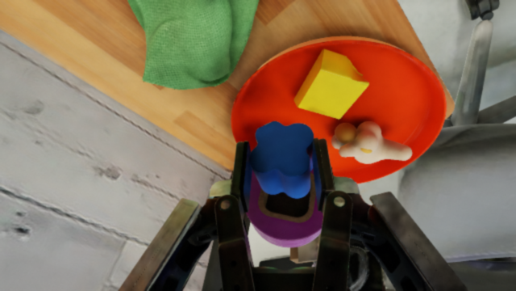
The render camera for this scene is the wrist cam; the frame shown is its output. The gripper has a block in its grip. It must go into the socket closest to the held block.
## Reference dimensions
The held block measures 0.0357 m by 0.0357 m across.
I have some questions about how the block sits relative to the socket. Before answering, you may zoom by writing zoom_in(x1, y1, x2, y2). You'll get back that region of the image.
zoom_in(210, 110, 350, 250)
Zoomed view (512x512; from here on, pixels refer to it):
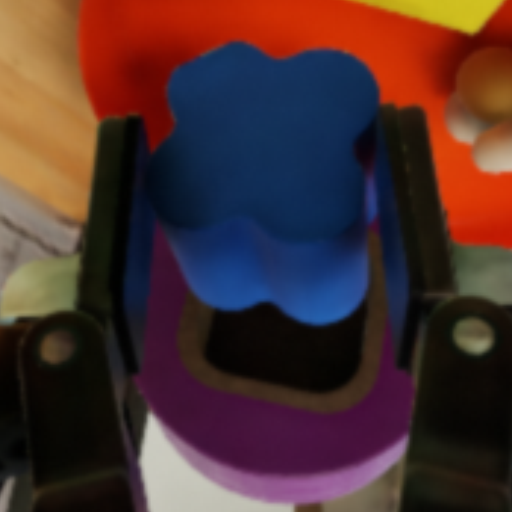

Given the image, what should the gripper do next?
Tilt the block's tail end 4° right, pivoting on its leading end. Move the block 0.6 mm right and 3.6 mm closer to the camera. Then slide it straight in.

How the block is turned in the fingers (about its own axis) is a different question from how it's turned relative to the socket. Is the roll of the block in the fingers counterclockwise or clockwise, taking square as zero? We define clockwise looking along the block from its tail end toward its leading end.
clockwise

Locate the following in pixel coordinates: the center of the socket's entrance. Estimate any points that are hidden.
(285, 302)

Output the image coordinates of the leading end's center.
(282, 230)

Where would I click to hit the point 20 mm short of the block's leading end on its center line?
(272, 186)

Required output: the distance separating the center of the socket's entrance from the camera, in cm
22.5 cm

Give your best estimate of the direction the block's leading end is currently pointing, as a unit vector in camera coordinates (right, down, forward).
[0.18, 0.48, 0.86]

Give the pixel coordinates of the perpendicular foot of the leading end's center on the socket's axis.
(285, 248)

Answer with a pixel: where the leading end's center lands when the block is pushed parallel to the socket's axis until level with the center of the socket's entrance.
(282, 286)
